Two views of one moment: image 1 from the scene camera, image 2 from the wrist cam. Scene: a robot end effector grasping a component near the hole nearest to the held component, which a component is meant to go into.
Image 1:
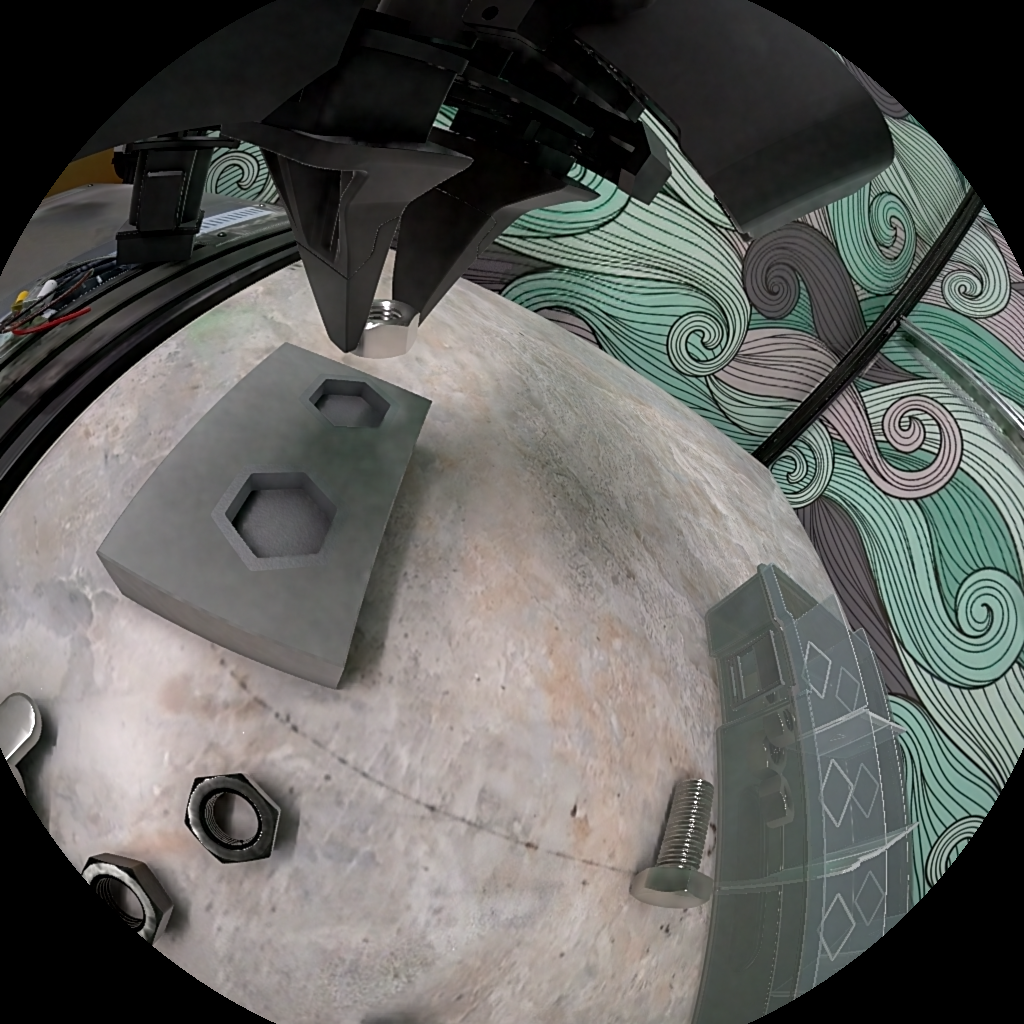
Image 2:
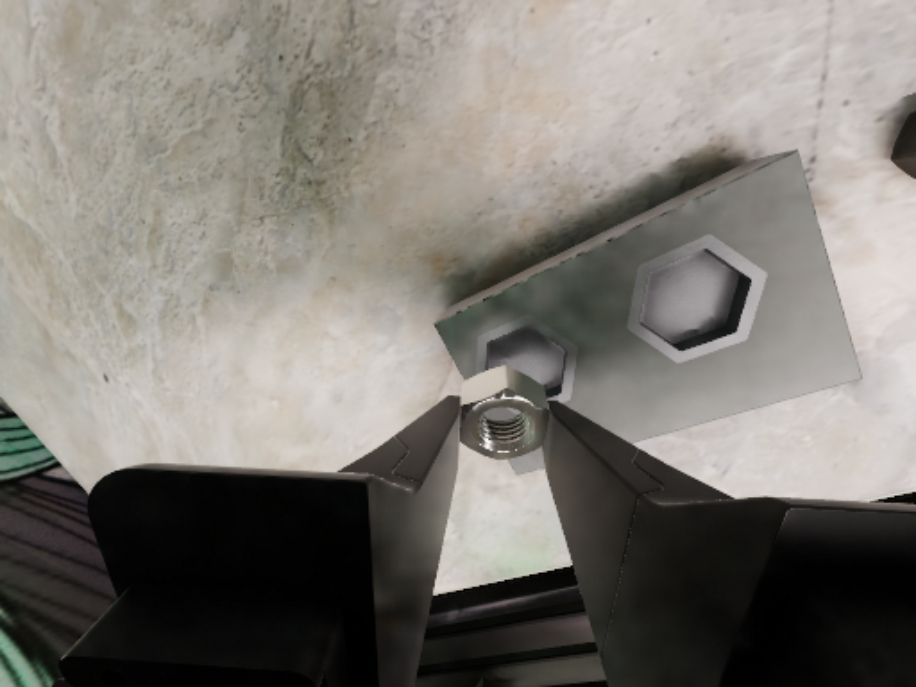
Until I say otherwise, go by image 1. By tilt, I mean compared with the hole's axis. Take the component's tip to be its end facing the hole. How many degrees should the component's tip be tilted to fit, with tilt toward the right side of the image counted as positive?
-14.9°
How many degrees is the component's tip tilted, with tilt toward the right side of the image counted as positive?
14.9°
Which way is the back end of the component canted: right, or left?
It's canted left.
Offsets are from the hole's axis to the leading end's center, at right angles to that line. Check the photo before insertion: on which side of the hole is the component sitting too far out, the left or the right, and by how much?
The right, 3.0 mm
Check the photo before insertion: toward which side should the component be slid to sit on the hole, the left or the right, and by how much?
The left, 3.0 mm
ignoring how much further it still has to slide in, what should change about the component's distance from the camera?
make it closer
